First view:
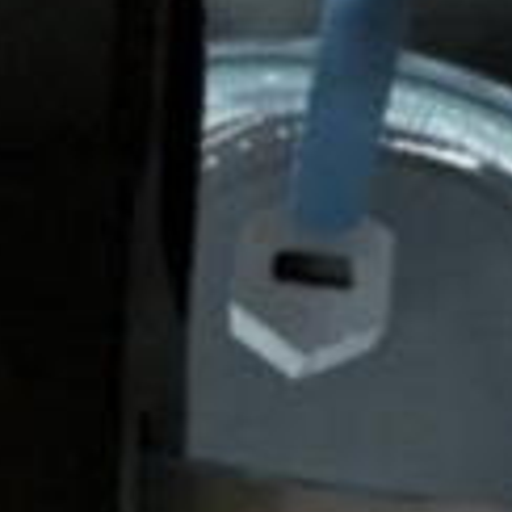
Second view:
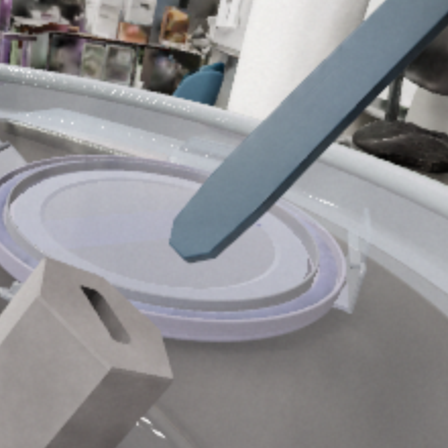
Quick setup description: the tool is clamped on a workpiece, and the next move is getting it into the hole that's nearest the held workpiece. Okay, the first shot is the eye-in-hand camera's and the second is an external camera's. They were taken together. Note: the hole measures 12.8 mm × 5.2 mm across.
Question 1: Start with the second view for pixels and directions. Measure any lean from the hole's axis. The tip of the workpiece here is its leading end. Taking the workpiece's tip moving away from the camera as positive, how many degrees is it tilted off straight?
-8°
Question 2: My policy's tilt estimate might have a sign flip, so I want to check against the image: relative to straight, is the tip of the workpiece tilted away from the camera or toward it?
The tip is tilted toward the camera.
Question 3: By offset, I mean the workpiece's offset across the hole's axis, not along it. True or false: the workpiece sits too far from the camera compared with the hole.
True
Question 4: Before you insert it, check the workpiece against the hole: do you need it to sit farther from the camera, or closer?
Closer
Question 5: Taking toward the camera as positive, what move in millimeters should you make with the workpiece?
2.6 mm
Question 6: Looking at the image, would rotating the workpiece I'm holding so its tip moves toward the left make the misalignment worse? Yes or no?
Yes
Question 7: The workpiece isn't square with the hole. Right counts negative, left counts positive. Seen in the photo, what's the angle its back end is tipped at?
-5°
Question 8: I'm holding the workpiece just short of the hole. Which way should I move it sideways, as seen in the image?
Left.
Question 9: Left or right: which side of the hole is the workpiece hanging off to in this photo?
right
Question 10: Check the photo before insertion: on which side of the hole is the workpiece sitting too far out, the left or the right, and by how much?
The right, 2.7 mm
